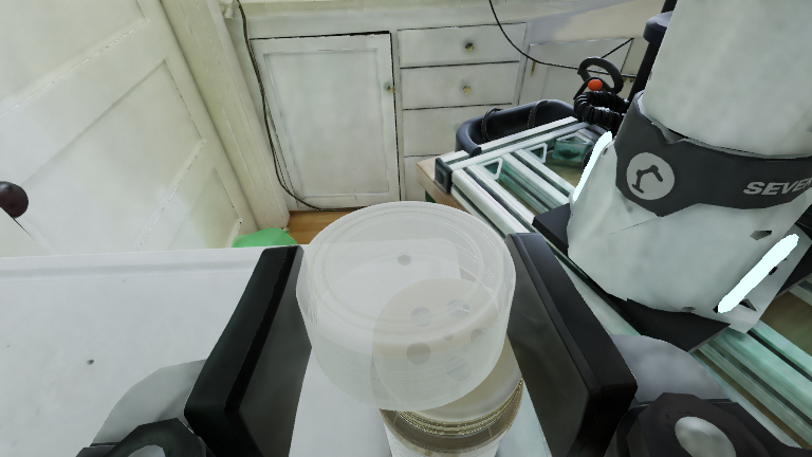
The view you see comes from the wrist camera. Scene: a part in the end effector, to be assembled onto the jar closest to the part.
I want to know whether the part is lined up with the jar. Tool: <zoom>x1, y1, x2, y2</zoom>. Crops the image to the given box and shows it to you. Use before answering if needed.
<zoom>220, 37, 640, 457</zoom>
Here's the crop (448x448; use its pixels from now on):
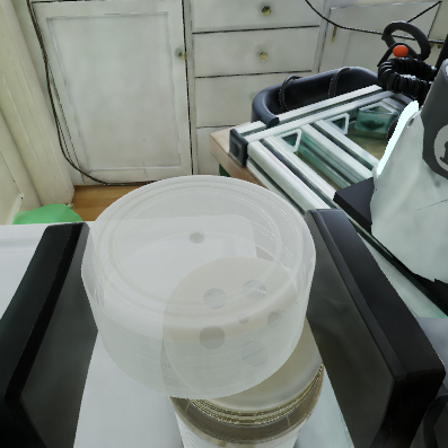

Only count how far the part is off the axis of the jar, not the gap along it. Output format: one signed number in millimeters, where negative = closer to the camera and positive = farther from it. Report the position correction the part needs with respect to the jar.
2.5

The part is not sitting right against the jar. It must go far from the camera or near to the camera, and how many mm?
Far from the camera, by 2.5 mm.

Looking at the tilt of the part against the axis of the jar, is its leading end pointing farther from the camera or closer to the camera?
closer

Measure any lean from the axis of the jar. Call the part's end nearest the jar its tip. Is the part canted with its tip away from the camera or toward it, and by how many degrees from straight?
Tip toward the camera, 6°

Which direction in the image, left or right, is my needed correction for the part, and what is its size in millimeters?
Right, 9.8 mm

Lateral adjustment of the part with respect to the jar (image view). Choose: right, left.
Right

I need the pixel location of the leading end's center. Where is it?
(200, 297)

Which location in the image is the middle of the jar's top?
(243, 318)

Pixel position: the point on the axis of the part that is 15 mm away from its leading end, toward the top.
(197, 247)

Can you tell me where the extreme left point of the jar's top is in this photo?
(161, 317)

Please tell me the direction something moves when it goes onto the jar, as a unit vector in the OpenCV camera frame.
[0.05, 0.72, 0.69]

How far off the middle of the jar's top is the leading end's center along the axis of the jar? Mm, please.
12.6 mm

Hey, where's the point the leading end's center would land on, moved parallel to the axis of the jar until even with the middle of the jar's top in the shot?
(202, 327)

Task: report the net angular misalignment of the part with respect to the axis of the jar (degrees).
6°
